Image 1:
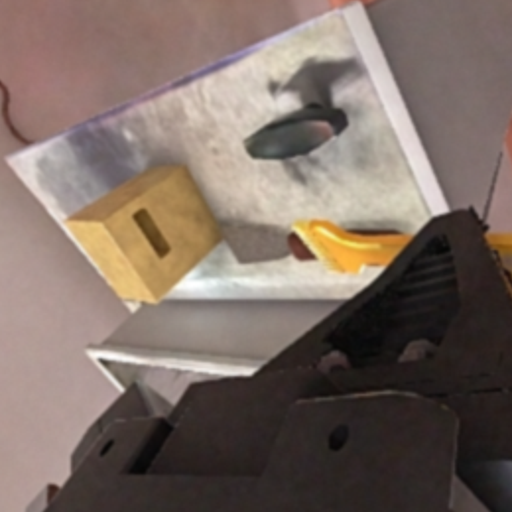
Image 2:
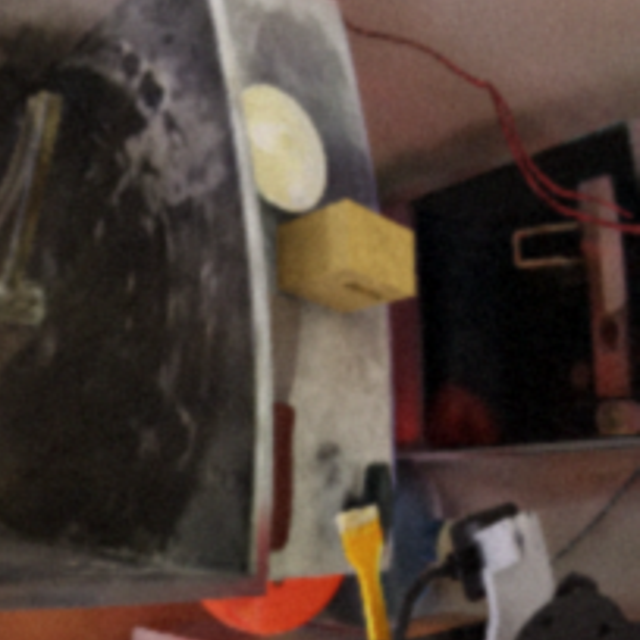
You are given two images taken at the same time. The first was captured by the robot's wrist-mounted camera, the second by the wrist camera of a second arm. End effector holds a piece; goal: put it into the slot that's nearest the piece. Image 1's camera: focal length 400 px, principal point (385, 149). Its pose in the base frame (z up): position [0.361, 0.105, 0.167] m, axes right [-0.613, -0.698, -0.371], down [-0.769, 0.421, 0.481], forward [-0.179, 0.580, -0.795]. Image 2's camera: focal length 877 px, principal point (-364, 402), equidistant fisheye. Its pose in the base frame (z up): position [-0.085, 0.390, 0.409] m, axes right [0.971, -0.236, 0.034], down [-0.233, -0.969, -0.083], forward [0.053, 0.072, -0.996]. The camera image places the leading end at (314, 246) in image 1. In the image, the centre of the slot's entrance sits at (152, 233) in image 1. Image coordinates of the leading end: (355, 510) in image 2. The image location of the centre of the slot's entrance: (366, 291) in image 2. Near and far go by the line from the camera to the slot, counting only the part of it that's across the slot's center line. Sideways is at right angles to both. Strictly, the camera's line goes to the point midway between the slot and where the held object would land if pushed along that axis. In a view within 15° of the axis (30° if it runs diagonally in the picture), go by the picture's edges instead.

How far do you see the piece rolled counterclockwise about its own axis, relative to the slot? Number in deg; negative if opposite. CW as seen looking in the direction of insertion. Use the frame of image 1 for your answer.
6
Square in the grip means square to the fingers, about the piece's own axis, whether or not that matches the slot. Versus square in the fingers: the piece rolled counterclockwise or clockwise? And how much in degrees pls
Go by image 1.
clockwise, 1°
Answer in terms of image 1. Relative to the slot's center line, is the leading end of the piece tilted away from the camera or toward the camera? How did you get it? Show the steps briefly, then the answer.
If it were straight, the piece would be seen about 53° from end-on
It's seen about 32° from end-on
Its tail end leans 53 - 32 = 21° toward the camera, so its leading end points away from the camera
Answer: away
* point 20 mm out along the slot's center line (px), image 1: (172, 234)
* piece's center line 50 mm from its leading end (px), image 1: (380, 249)
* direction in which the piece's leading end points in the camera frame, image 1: [-0.66, 0.15, 0.74]
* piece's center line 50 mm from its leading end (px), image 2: (373, 595)
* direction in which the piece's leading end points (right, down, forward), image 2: [-0.08, -0.94, 0.34]
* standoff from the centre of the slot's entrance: 129.0 mm
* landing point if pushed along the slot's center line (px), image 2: (366, 290)
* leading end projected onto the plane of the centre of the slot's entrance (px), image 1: (151, 237)
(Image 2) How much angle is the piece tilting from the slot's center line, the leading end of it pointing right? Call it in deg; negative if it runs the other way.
-21
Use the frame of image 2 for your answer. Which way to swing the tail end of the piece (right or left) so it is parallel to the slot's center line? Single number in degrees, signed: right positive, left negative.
-21
